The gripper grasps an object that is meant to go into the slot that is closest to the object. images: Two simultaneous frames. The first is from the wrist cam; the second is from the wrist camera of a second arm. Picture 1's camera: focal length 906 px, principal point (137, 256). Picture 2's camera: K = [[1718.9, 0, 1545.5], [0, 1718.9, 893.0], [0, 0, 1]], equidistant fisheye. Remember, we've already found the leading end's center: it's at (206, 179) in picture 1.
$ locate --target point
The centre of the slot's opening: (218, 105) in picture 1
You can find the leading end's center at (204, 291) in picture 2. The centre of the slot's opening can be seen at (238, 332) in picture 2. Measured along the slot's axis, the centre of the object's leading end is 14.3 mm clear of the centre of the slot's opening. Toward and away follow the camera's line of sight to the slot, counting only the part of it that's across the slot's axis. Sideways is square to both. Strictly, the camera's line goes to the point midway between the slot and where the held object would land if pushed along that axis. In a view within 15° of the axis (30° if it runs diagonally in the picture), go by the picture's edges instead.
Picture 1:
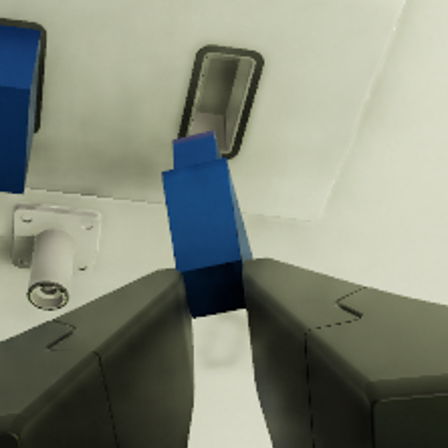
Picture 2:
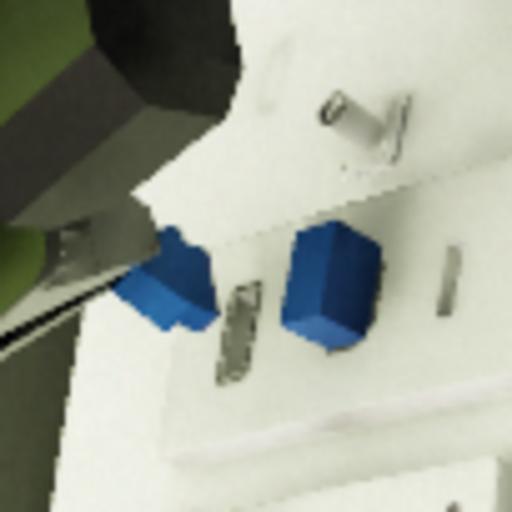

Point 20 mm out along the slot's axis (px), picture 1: (223, 183)
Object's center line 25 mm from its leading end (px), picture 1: (215, 286)
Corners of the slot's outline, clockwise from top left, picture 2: (234, 295), (257, 288), (243, 371), (220, 378)
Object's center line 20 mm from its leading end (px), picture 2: (140, 267)
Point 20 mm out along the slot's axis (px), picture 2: (178, 304)
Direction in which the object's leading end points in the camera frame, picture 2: [0.07, -0.02, 1.00]
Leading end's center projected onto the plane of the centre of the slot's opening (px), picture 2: (246, 312)
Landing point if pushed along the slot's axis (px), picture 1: (203, 125)
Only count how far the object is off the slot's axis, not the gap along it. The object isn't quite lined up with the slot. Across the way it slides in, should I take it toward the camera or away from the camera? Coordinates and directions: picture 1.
toward
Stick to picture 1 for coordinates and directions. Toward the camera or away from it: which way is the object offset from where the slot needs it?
Away
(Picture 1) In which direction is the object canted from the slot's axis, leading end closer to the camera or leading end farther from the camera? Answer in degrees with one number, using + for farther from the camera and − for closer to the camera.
3.9
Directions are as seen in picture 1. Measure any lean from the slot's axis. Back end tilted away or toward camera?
toward
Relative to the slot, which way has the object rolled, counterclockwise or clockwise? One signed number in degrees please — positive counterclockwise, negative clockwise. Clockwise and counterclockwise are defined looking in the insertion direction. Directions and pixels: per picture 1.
23.8
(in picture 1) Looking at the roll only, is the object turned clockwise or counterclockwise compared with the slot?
Counterclockwise
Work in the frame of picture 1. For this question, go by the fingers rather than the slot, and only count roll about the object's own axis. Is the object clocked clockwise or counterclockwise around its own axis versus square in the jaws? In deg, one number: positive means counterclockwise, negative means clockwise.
6.7
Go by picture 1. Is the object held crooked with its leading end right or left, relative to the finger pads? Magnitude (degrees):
Left, 0.7°
